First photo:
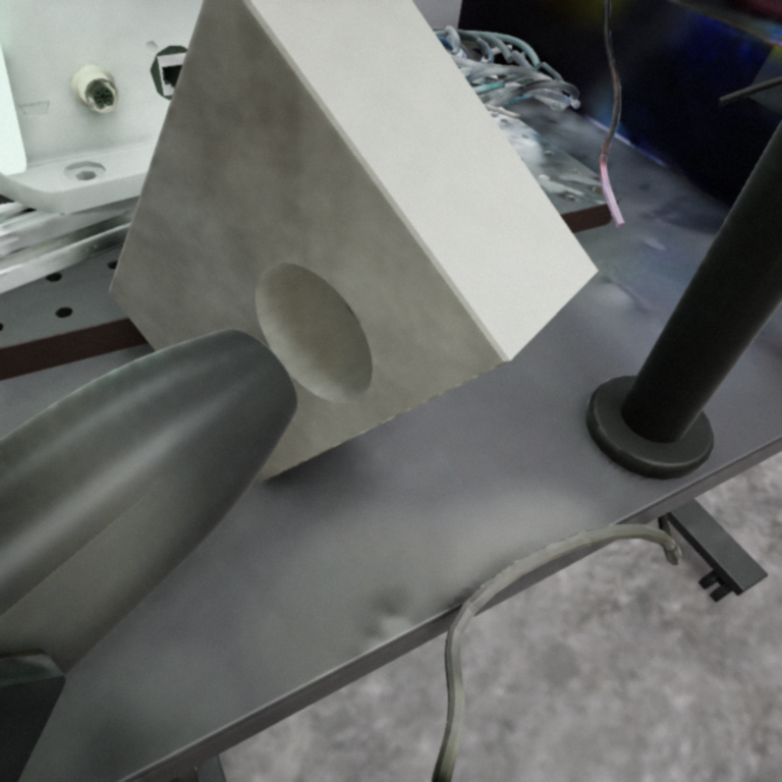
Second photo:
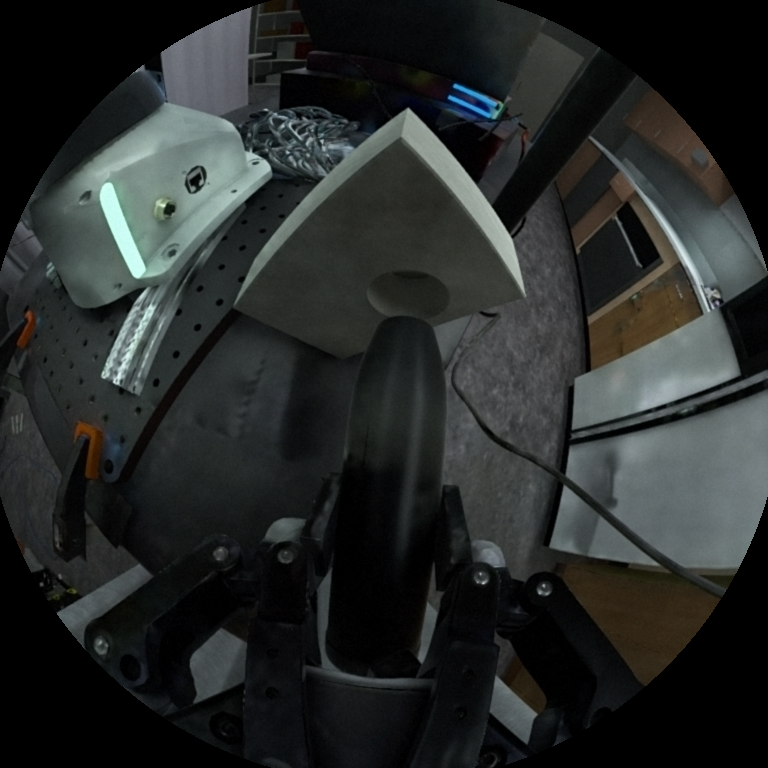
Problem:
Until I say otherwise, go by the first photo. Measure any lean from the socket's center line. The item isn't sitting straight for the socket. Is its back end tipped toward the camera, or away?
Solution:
Away
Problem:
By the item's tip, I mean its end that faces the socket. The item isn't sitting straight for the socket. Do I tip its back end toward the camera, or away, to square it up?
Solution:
Toward
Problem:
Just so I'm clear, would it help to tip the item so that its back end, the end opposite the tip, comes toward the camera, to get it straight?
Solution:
Yes
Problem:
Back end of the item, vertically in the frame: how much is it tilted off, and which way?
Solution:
4°, down
